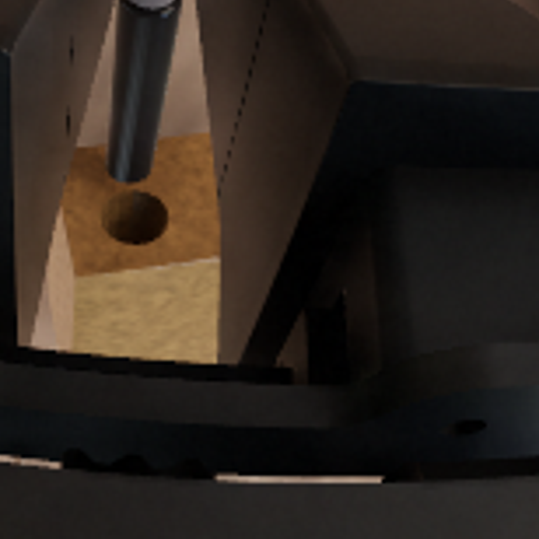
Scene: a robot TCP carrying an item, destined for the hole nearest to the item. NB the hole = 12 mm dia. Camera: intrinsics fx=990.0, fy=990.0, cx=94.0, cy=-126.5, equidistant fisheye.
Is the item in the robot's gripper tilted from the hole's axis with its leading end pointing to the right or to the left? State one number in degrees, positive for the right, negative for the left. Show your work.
Leading end at [128, 170]
30 mm back along its center line: [143, 54]
If it were straight, that would be at [140, 50]
The difference has a component of 3.1 px to the right
At about 6.39 px/mm, that's 3.1 / 6.39 = 0.5 mm
Its tail end leans asin(0.5 / 30) = 1° that way, so its leading end points to the left
=> -1
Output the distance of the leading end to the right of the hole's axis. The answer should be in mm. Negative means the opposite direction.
-2.0
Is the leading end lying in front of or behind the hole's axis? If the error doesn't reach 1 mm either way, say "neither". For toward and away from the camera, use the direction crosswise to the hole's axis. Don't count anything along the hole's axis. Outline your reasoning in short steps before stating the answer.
Leading end at [128, 170], hole at [134, 217]
Gap along the axis ≈ 4.4 mm
Pushed straight in, it lands at [126, 185]
Its miss has a component of 30.8 px away from the viewer
Scale that way ≈ 4.39 px/mm
Offset = 30.8 / 4.39 = 7.0 mm
=> Behind
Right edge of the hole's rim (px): [169, 220]
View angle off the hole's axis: 36°
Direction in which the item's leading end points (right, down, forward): [-0.05, 0.81, 0.58]
